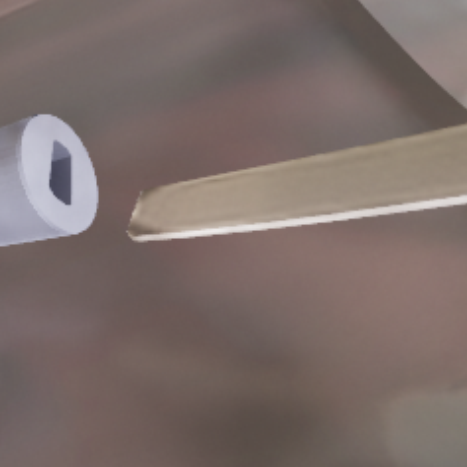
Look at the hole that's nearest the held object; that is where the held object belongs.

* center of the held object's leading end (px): (127, 219)
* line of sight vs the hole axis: 60 deg

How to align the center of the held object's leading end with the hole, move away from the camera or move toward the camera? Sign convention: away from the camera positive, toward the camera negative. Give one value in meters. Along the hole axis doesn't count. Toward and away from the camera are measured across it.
0.006

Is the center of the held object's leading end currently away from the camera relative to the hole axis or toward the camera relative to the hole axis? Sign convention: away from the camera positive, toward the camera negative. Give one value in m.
-0.006
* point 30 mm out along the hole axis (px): (365, 91)

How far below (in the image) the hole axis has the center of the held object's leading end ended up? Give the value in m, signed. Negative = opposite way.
0.007

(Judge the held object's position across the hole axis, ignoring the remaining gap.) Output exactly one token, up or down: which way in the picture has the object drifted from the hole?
down
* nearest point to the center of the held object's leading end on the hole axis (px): (132, 153)
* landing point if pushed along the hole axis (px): (52, 232)
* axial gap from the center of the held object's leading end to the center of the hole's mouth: 0.009 m

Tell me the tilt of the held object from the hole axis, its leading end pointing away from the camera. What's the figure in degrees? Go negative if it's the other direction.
0

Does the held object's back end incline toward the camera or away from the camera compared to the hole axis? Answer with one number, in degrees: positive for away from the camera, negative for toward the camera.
0
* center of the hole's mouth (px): (61, 171)
